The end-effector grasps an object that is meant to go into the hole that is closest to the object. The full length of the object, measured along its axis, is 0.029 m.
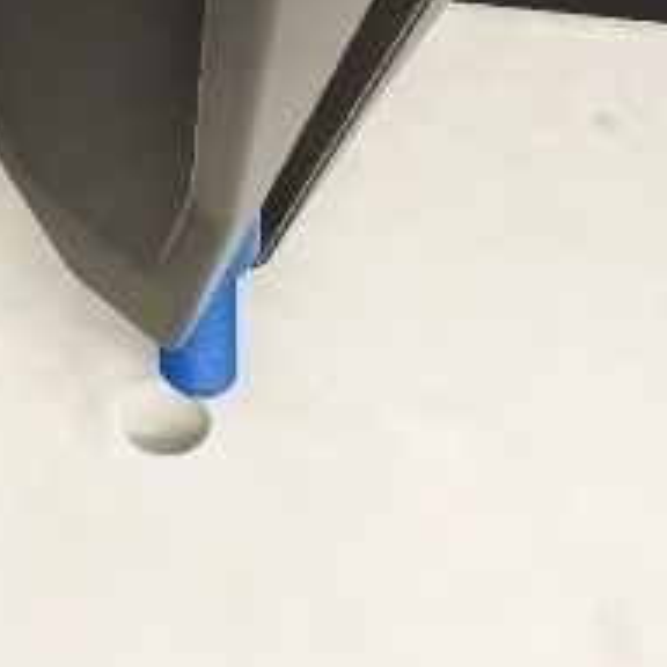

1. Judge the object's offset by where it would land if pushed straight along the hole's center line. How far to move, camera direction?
6.4 mm toward the camera.
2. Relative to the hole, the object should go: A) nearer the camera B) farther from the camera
A
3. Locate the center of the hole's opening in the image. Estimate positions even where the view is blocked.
(166, 420)
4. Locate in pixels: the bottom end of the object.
(199, 371)
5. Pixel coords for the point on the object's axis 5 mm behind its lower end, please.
(197, 342)
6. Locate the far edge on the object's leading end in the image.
(196, 341)
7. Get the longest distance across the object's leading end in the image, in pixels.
77 px
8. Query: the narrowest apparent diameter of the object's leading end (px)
58 px
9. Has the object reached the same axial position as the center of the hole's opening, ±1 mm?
Yes
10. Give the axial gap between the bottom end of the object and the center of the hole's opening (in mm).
0.3 mm
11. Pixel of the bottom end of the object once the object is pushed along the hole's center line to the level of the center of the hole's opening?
(199, 372)
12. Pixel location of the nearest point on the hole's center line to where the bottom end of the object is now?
(166, 419)
